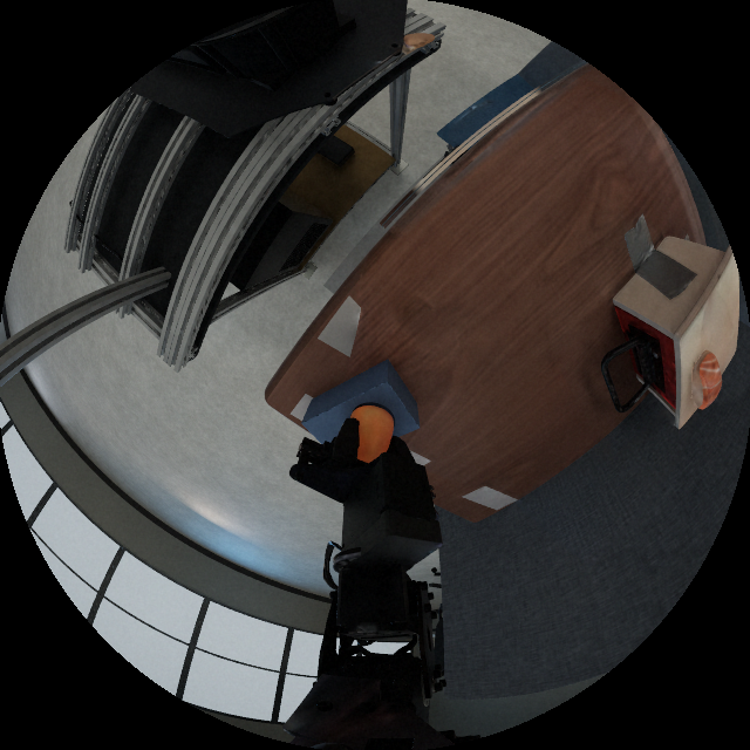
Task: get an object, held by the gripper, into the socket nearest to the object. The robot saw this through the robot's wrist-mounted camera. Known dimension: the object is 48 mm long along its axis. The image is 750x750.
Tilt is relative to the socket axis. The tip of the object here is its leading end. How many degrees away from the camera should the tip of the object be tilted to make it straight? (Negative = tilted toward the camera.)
8°

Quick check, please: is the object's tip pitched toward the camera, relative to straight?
Yes

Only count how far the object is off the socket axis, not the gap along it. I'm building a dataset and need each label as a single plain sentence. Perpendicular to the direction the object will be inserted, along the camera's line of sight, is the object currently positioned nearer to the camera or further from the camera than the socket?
It is positioned nearer to the camera.

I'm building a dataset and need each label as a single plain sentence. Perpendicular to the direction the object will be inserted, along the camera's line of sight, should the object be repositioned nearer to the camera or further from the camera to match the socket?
It should be repositioned further from the camera.

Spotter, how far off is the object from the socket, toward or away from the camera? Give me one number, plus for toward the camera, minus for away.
+4.2 mm
